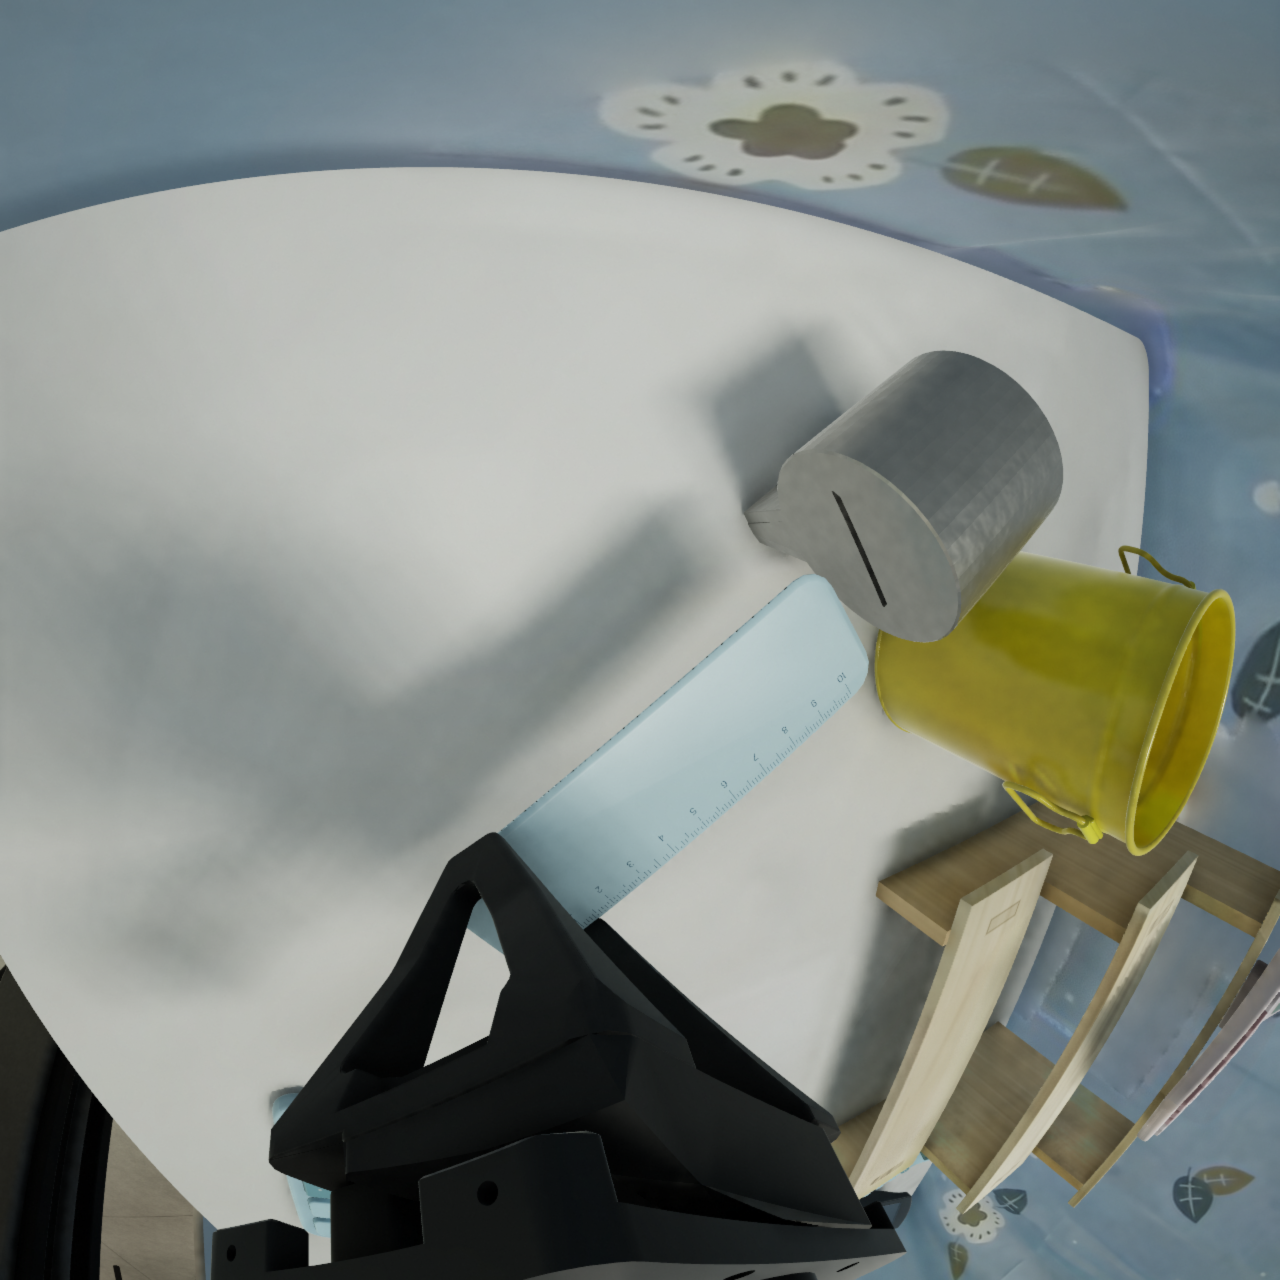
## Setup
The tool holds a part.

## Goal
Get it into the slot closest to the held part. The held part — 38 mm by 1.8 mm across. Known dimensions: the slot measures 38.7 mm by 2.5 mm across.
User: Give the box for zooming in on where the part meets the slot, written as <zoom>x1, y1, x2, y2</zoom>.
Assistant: <zoom>410, 410, 1000, 1000</zoom>
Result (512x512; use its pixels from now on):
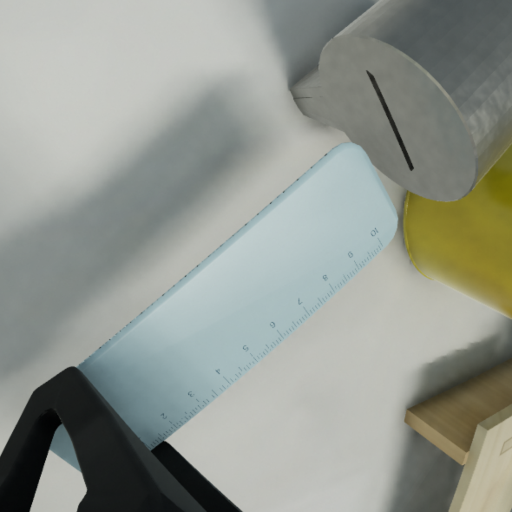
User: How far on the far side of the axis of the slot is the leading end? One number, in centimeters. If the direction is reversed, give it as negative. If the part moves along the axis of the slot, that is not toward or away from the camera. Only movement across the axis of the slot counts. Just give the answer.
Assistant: -0.3
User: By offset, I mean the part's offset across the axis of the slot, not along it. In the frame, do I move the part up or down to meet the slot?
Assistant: up
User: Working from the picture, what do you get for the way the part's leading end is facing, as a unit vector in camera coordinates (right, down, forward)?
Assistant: [0.76, -0.64, 0.11]
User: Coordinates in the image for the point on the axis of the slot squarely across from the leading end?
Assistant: (354, 159)
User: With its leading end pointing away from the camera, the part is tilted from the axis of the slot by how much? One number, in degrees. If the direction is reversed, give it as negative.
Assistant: -4.0
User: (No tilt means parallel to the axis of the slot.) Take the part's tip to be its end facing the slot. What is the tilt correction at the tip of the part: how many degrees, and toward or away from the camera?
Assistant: 4.0° away from the camera
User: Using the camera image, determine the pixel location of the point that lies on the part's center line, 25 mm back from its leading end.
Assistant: (320, 239)
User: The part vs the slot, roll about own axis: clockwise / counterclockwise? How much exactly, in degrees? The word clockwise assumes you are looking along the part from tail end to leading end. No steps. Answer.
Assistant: 2.4 deg counterclockwise
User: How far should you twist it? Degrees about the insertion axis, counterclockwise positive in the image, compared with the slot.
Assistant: -2.4
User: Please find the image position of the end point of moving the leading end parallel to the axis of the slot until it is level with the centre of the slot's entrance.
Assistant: (420, 144)
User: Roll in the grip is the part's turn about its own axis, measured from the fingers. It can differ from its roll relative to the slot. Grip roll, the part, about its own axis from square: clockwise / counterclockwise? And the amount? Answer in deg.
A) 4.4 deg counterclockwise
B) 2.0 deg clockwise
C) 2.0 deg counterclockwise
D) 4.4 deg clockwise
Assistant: C
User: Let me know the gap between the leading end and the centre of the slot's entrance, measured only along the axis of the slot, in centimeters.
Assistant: 1.8
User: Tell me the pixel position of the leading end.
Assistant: (382, 182)
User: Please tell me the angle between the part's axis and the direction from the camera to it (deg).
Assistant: 68.9
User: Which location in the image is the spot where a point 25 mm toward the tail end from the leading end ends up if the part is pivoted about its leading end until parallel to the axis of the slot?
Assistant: (322, 240)
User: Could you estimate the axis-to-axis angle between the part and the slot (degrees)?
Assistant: 4.2
